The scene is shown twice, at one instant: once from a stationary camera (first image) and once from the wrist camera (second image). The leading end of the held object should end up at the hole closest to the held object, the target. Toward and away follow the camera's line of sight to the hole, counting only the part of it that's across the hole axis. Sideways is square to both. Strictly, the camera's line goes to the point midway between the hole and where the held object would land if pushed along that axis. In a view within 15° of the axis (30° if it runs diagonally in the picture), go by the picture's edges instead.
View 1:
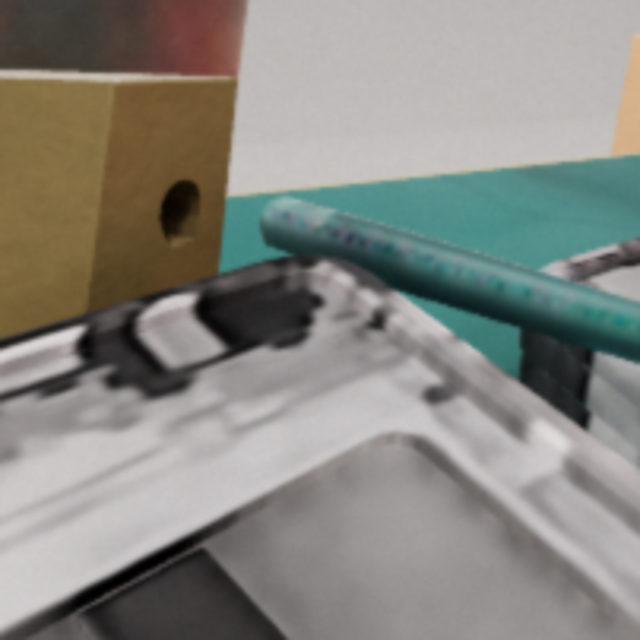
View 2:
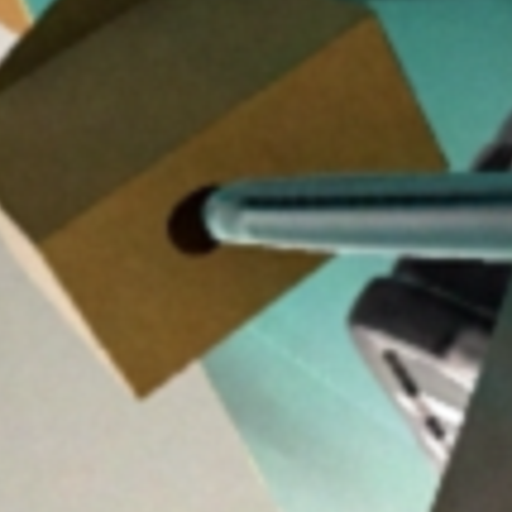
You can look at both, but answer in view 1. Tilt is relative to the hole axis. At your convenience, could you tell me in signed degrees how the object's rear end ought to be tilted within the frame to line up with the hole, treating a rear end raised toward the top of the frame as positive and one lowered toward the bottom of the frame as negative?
+11.0°
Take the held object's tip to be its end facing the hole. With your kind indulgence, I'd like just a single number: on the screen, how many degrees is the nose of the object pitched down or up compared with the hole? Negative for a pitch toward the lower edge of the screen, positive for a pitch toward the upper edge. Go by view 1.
+11.0°
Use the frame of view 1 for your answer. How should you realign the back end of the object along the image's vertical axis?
Tilt it up
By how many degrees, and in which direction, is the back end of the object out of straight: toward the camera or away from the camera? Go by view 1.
11.5°, away from the camera
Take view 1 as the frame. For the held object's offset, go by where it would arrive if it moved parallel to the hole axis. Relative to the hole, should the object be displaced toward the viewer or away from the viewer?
Toward the viewer
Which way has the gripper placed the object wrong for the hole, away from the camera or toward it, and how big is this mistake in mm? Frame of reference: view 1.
Away from the camera, 4.8 mm.
